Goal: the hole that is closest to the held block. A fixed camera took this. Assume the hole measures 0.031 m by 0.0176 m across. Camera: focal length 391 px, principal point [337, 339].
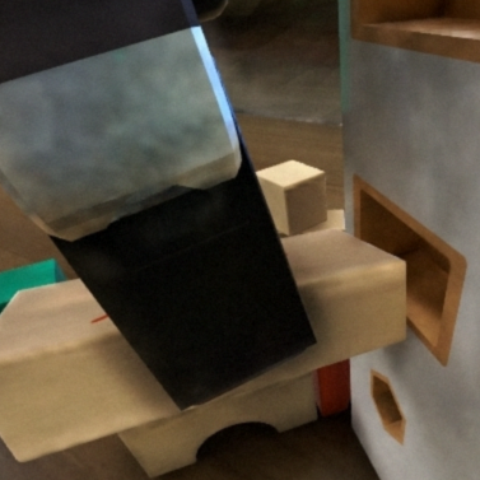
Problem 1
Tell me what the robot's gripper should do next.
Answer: Tilt the held block's tail end 4° away from the camera, pivoting on its leading end. Turn it 12° clockwise, as seen from its tail end. Move the held block 1.5 mm up in the image and 6.3 mm towards the camera. Then slide it straight in.
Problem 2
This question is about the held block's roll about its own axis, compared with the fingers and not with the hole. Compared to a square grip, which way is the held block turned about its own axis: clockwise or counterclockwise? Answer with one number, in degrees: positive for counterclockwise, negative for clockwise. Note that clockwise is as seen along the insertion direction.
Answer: 3
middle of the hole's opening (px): [395, 262]
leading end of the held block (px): [368, 278]
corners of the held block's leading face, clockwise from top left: [336, 226], [408, 260], [408, 341], [341, 290]
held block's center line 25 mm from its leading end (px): [246, 309]
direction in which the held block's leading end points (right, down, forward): [0.91, -0.27, 0.32]
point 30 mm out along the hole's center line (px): [236, 305]
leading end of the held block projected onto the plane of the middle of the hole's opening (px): [384, 273]
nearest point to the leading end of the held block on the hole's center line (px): [378, 267]
